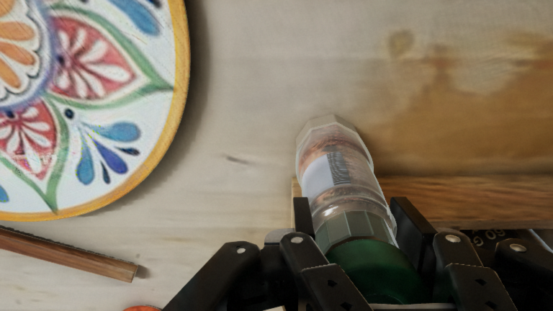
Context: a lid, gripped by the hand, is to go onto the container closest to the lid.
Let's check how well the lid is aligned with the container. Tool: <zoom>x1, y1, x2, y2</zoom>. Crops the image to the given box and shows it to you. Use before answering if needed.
<zoom>290, 151, 450, 311</zoom>
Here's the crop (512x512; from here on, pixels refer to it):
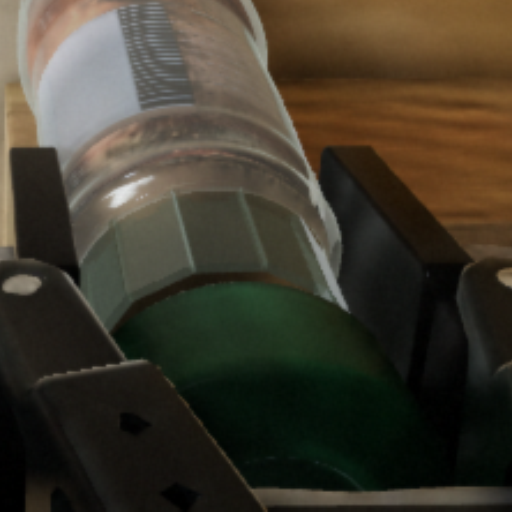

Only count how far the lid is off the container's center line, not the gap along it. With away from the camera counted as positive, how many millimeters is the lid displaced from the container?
1.8 mm

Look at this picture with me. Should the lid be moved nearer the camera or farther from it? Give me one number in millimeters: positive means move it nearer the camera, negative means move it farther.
+1.8 mm

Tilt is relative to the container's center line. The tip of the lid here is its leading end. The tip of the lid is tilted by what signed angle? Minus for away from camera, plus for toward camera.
-9.0°

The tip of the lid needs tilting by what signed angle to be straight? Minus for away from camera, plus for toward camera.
+9.0°

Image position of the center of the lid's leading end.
(234, 420)

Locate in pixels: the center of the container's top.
(220, 365)

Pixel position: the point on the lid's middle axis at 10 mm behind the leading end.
(253, 480)

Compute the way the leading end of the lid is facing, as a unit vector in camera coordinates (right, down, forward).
[0.02, -0.33, 0.94]

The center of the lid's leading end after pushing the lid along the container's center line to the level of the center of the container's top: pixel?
(222, 375)

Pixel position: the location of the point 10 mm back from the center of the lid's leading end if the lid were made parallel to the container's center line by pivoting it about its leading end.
(252, 490)
